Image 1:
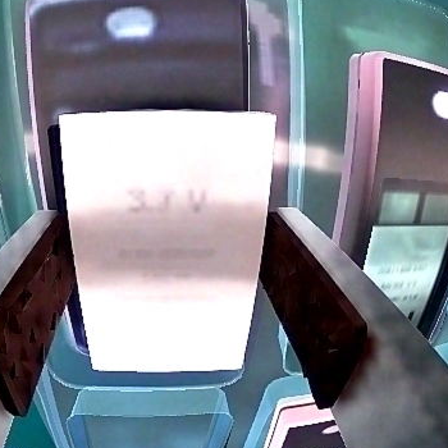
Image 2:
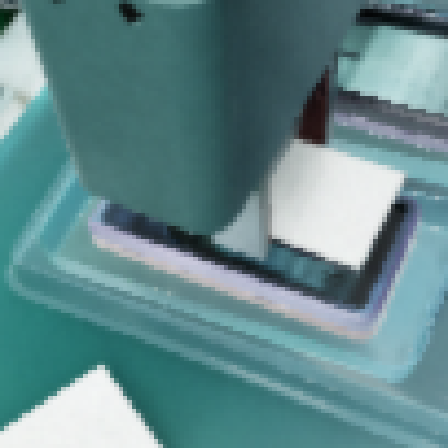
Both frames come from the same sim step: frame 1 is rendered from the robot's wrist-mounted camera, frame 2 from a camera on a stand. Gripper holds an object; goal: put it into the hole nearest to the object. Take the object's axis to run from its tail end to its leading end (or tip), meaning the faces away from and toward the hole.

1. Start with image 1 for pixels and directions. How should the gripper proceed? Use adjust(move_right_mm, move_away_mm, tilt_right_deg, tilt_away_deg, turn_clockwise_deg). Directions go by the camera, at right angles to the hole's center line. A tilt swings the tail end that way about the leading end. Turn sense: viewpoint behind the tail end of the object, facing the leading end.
adjust(-5.7, 3.9, -2, -1, -2)
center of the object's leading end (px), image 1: (167, 258)
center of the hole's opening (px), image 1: (144, 253)
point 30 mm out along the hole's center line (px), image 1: (130, 329)
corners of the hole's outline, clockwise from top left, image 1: (45, 124), (232, 114), (222, 349), (84, 349)
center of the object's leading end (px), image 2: (285, 194)
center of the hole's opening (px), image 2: (287, 224)
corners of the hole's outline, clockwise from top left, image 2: (221, 150), (410, 205), (364, 310), (170, 242)
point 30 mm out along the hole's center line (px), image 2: (285, 174)
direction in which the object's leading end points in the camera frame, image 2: [0.20, 0.58, 0.79]
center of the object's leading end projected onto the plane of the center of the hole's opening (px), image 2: (286, 207)
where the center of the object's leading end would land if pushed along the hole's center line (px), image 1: (168, 242)
